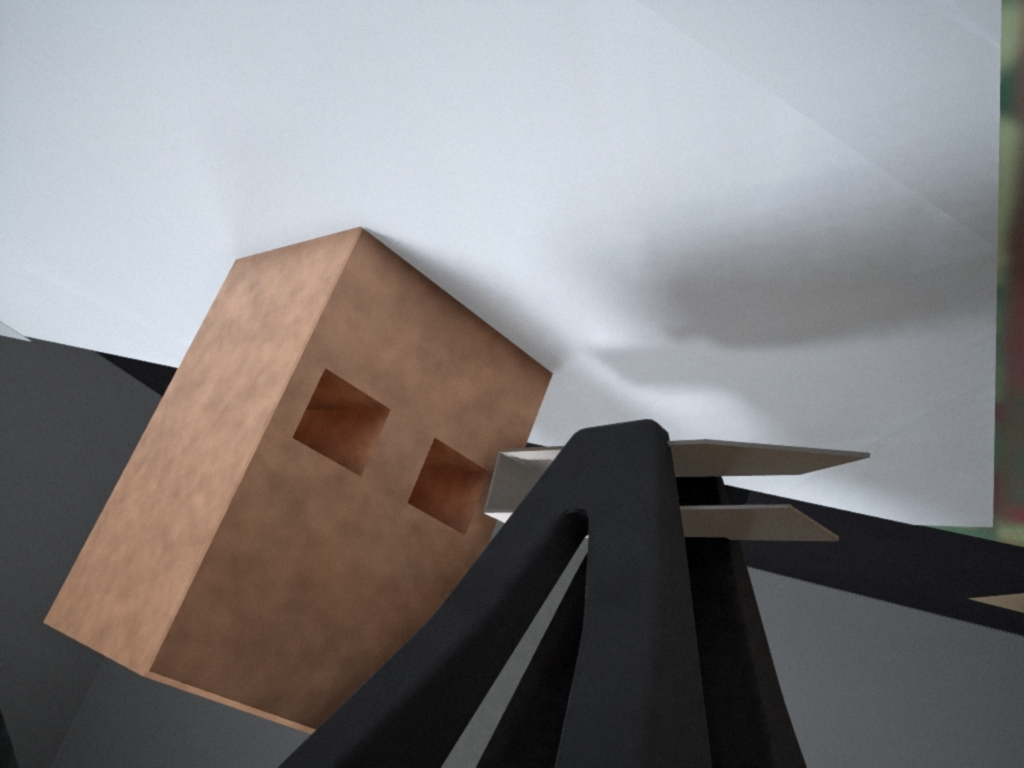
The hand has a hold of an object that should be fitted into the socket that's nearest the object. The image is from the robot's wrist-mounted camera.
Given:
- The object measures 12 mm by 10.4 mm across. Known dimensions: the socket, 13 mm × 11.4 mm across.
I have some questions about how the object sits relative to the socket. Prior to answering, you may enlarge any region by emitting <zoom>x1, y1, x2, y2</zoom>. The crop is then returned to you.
<zoom>340, 280, 770, 710</zoom>
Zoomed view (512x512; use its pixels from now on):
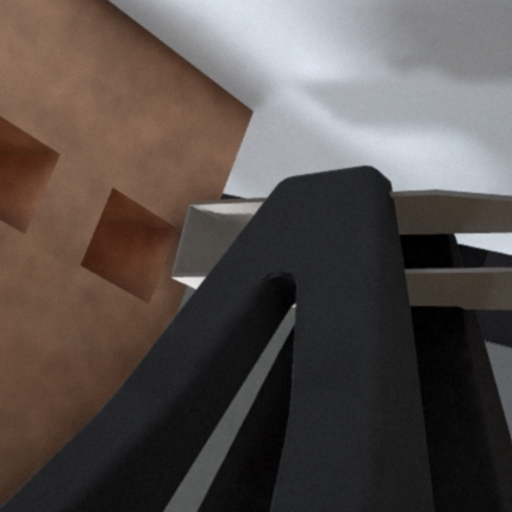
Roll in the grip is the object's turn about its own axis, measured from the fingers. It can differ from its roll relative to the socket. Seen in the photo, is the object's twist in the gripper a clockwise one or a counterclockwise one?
It's a counterclockwise twist.
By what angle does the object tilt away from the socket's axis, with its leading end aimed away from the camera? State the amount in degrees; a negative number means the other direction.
-1
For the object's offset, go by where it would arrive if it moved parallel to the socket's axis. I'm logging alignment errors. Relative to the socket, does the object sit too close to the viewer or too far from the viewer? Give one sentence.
It sits too far from the viewer.
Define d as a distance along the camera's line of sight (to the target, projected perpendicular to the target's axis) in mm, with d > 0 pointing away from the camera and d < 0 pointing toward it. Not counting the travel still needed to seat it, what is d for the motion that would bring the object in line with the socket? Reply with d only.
-5.3
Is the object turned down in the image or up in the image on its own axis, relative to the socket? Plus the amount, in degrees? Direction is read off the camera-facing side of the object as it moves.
Down, 5 degrees
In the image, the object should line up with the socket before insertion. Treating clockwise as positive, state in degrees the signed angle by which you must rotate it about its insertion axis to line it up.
+5°
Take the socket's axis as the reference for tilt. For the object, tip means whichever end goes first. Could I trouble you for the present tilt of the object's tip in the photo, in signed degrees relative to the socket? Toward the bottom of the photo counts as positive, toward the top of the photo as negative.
+4°
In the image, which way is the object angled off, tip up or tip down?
Tip down
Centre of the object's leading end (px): (211, 254)
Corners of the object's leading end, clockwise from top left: (189, 201), (249, 233), (232, 306), (169, 277)
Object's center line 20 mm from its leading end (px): (327, 252)
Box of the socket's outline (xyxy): [80, 187, 178, 304]
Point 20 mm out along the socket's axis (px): (231, 255)
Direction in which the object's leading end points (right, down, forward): [-0.69, 0.09, 0.72]
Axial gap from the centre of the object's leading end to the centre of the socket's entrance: 10.4 mm
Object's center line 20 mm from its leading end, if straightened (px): (323, 264)
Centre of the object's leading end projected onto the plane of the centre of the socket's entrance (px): (160, 249)
